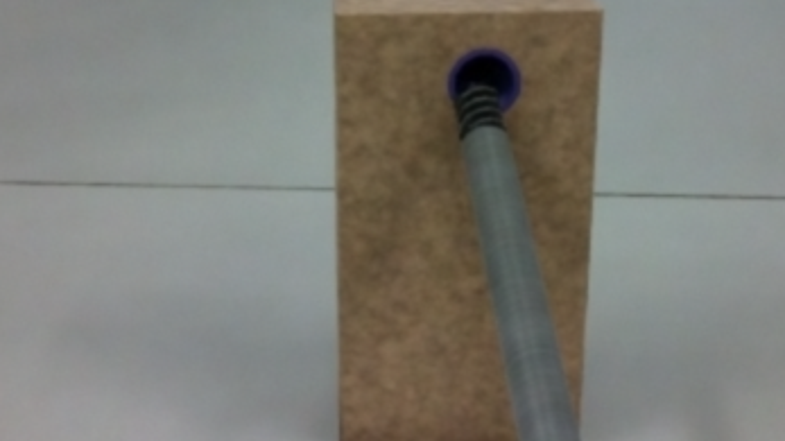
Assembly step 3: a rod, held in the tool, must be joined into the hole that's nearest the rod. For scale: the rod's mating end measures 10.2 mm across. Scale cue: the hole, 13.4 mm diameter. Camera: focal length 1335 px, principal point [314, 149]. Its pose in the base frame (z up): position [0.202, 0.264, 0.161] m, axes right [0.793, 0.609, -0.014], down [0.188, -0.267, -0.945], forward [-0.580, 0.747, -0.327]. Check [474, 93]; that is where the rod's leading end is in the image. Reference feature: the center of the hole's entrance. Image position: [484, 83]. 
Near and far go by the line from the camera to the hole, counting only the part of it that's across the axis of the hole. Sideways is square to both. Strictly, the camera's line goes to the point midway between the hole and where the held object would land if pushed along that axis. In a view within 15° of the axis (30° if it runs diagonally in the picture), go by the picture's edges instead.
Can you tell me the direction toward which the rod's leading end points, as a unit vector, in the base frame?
[-0.60, 0.71, 0.38]
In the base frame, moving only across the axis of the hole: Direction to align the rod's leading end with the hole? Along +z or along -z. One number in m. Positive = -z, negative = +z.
-0.0008
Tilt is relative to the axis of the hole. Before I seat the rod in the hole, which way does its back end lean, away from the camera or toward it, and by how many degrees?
Away from the camera, by 21.7 degrees.
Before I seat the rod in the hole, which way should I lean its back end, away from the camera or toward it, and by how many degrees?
Toward the camera, by 21.7 degrees.
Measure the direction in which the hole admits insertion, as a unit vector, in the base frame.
[-0.61, 0.79, 0.00]
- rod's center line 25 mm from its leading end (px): [491, 169]
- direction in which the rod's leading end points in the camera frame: [-0.05, -0.66, 0.75]
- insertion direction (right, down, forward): [0.00, -0.33, 0.95]
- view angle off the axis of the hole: 17.8°
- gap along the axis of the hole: 0.0047 m
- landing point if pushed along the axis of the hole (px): [472, 87]
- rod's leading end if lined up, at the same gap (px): [487, 89]
